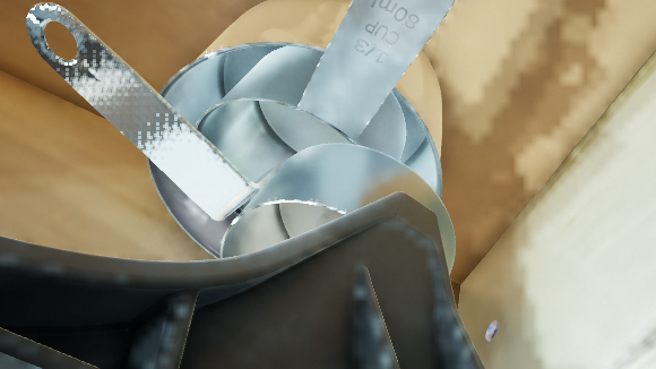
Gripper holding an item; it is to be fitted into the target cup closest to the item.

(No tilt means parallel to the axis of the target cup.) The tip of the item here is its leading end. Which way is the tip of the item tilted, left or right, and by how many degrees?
Right, 7.9 degrees
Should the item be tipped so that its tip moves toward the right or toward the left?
Its tip should move toward the left.
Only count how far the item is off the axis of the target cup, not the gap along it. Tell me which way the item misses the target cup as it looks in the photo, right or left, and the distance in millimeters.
Right, 21.7 millimeters
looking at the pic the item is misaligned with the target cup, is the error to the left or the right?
to the right
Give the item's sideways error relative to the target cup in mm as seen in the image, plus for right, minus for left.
+21.7 mm
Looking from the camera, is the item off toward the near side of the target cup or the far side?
Far side
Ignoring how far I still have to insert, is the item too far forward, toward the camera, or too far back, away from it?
It's too far back.
